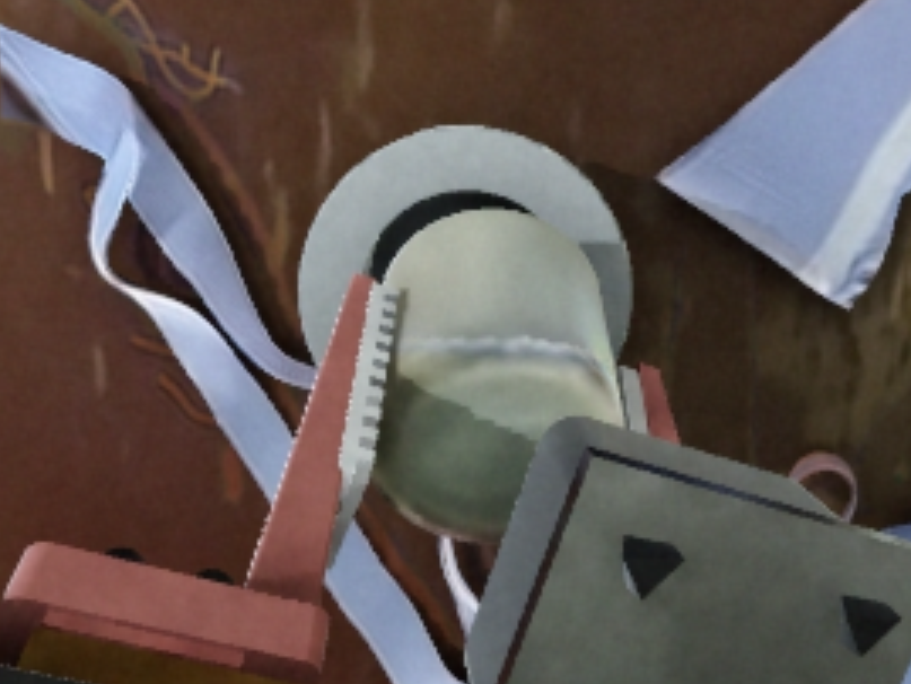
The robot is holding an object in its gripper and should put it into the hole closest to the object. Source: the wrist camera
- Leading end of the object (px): (491, 303)
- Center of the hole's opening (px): (467, 298)
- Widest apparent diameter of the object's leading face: 217 px
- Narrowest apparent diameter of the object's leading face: 186 px
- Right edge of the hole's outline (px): (573, 296)
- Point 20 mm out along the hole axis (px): (469, 318)
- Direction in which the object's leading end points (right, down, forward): [-0.03, -0.56, 0.83]
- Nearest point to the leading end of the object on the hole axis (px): (467, 304)
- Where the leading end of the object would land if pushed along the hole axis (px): (489, 297)

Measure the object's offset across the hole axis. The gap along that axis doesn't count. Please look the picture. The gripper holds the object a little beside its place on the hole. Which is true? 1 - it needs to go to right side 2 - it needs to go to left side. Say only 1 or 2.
2

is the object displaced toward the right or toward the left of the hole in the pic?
toward the right

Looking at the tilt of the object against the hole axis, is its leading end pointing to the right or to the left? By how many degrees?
Right, 2 degrees

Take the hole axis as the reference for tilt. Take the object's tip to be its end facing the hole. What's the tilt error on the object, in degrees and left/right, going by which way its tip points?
2° right

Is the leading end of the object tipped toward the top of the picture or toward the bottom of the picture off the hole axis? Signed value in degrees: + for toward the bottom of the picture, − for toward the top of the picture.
-21
